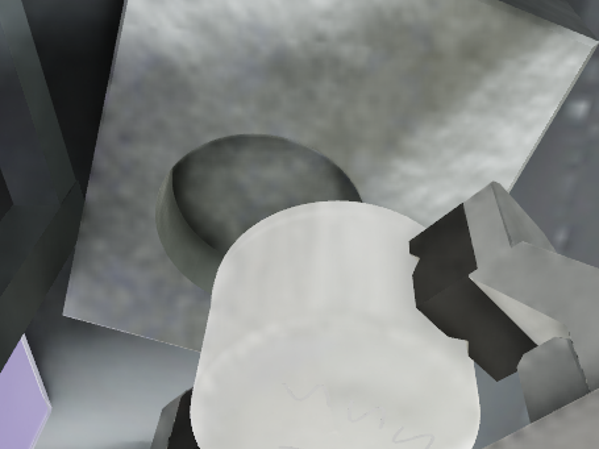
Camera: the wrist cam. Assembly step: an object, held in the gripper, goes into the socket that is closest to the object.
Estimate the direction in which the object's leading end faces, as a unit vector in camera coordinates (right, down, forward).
[0.00, -0.56, 0.83]
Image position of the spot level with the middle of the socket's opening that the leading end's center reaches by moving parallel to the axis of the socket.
[344, 191]
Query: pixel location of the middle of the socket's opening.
[261, 228]
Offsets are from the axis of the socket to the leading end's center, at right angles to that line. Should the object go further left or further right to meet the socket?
left
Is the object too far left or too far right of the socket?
right
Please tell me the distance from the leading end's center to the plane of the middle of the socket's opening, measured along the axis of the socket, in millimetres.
35.0
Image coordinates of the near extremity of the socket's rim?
[270, 135]
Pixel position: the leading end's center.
[339, 304]
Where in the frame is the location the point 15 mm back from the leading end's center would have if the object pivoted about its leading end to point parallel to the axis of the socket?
[336, 373]
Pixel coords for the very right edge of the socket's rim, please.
[365, 241]
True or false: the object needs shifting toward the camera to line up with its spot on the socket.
False
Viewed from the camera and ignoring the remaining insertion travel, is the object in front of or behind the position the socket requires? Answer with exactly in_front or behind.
in_front
